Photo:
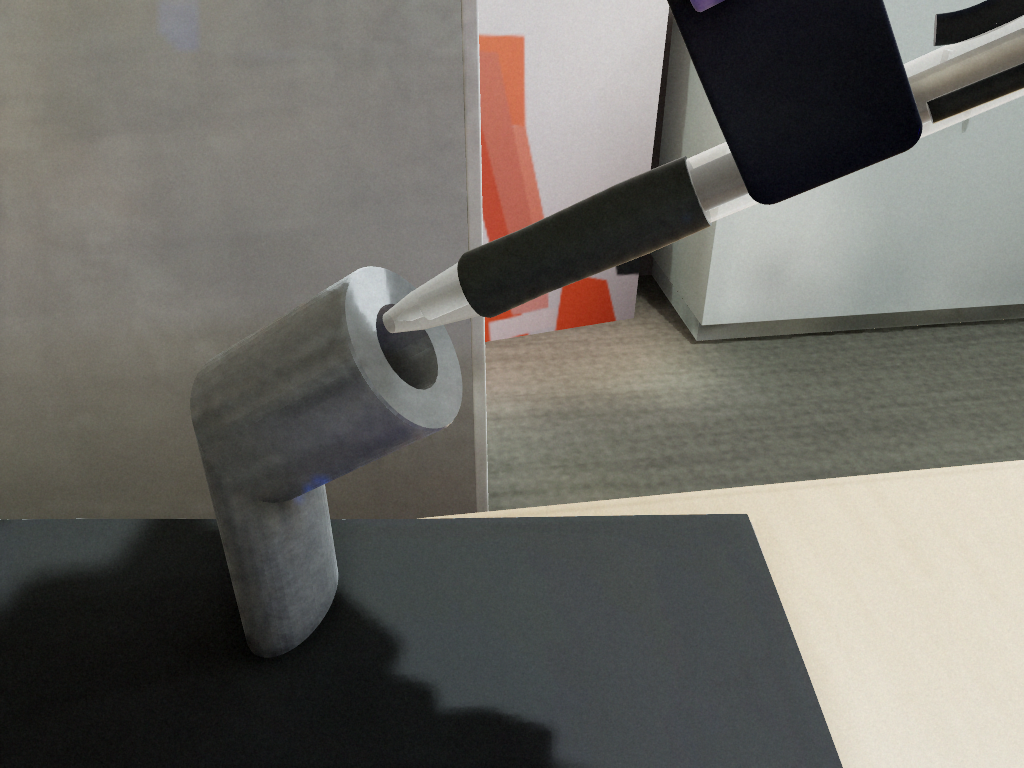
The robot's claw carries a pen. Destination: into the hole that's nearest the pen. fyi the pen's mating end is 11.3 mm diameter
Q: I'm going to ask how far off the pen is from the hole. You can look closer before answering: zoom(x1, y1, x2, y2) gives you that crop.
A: zoom(270, 120, 620, 470)
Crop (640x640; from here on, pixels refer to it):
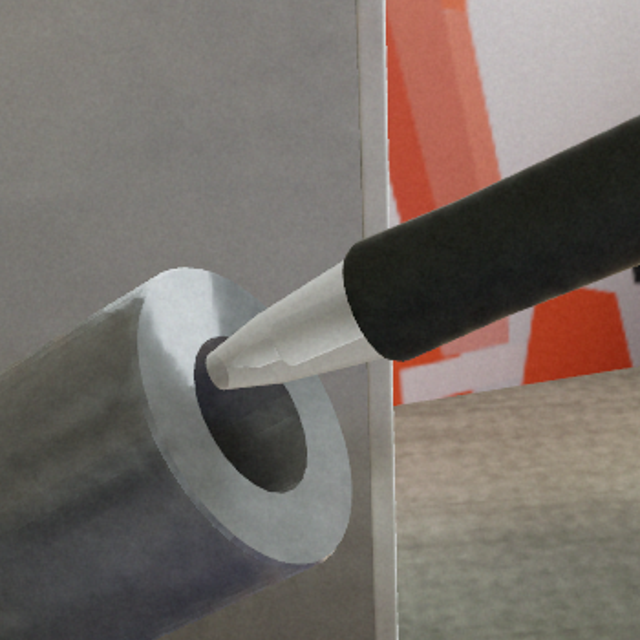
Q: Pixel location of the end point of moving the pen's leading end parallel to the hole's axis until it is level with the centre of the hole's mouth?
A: (202, 380)
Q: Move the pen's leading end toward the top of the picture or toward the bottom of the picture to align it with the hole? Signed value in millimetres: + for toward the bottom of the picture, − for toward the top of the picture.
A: +5.1
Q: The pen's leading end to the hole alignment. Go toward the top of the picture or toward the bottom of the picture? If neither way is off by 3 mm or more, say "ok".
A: down
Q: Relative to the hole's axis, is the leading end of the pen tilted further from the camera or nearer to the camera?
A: nearer
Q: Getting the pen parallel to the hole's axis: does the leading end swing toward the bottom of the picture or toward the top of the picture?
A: down
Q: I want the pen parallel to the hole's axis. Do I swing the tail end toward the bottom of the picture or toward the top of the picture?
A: up
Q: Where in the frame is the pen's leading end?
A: (217, 371)
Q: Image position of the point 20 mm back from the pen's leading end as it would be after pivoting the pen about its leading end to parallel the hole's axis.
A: (389, 276)
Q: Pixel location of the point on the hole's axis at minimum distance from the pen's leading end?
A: (267, 405)
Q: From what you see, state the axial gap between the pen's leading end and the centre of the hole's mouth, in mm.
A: 1.9
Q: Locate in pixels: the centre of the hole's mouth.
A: (252, 413)
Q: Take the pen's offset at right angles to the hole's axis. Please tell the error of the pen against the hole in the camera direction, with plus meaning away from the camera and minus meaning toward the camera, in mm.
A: -5.0 mm
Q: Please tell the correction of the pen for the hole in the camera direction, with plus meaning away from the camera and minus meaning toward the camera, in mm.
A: +5.0 mm
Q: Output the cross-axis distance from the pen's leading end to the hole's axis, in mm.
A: 7.2
